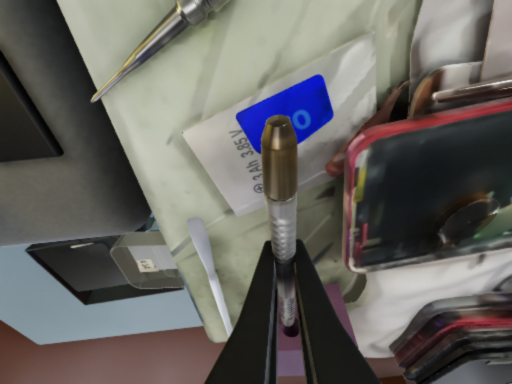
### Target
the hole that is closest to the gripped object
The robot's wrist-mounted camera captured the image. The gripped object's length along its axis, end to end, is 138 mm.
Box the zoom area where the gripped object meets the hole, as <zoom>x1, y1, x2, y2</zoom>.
<zoom>230, 270, 330, 370</zoom>
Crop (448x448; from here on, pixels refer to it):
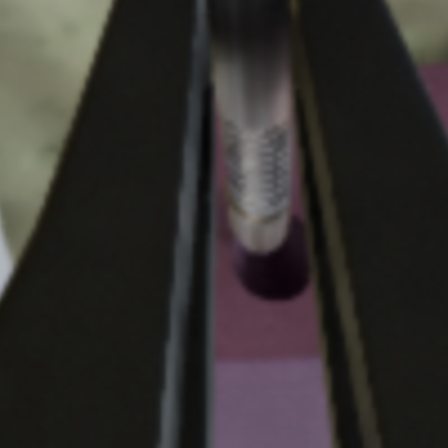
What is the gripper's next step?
Swing the gripped object's tail end 11.5 degrees further from the camera, pivoting on its leading end. Move the gripped object 1.6 mm to the right and 1.8 mm nearer to the camera. Then slide it straight in.
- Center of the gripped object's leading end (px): x=260, y=230
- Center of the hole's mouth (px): x=274, y=253
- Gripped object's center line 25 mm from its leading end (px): x=257, y=176
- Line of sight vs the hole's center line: 23.4 degrees
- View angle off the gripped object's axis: 12.9 degrees
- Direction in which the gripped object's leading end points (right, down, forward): [0.12, 0.67, 0.73]
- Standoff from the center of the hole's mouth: 2.9 mm
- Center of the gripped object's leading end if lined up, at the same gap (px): x=273, y=243
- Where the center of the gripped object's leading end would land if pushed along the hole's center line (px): x=261, y=240
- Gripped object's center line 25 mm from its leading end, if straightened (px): x=250, y=134
